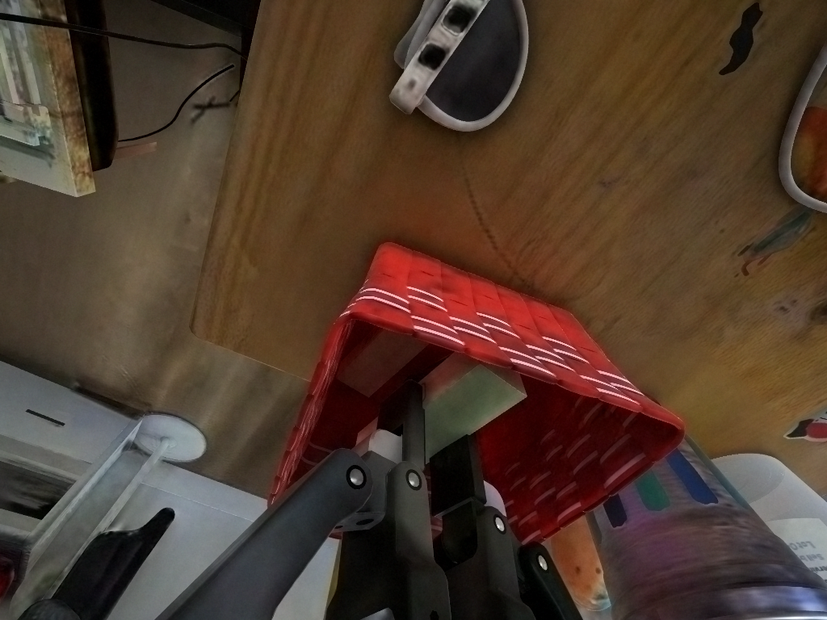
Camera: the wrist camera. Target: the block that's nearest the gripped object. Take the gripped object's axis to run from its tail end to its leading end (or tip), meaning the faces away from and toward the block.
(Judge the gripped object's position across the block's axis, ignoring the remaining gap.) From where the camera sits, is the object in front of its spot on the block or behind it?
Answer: in front

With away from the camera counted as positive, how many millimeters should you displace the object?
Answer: 14.6 mm

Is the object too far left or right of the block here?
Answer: right
